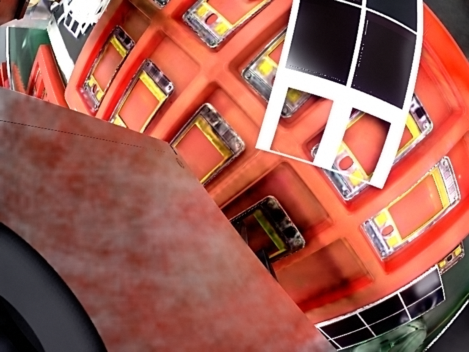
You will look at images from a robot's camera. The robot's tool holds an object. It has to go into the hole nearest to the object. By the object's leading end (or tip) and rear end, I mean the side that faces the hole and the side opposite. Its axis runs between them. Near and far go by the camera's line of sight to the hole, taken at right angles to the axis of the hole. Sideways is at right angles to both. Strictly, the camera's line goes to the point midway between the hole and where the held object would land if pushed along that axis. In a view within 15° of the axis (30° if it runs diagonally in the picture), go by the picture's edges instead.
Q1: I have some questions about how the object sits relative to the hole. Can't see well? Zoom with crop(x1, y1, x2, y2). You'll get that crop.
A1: crop(120, 70, 390, 340)
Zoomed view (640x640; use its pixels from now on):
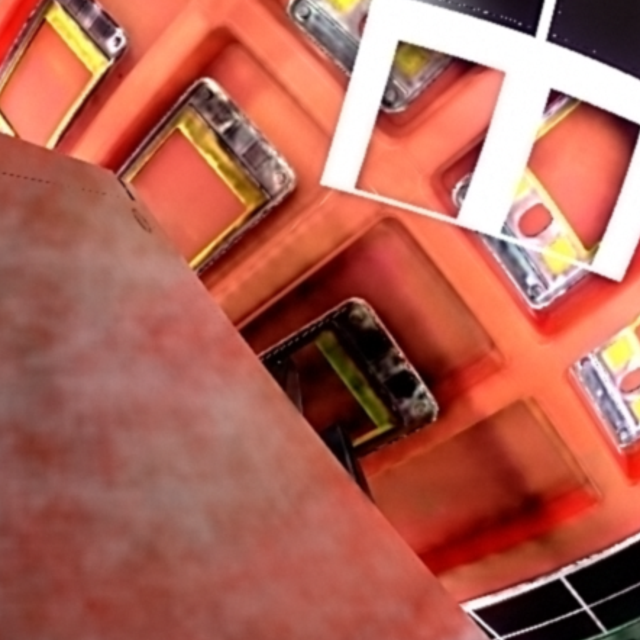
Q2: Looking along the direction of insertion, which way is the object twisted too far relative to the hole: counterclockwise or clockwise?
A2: clockwise
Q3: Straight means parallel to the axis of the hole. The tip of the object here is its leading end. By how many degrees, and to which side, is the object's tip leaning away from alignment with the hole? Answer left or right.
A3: 1.8 degrees, left
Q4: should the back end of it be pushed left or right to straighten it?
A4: left
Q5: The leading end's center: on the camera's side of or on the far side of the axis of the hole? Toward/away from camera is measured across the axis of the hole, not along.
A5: far side
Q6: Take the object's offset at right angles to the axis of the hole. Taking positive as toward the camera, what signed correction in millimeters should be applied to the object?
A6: +9.2 mm
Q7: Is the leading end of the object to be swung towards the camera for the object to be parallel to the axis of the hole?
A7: yes
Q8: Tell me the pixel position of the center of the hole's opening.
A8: (302, 391)
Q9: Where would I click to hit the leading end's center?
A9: (284, 418)
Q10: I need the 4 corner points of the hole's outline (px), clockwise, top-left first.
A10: (140, 401), (387, 203), (512, 363), (243, 507)
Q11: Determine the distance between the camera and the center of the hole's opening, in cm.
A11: 17.1 cm
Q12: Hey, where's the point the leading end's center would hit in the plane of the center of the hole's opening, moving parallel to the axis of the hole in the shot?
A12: (290, 408)
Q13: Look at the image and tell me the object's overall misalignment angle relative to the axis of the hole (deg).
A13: 4.9
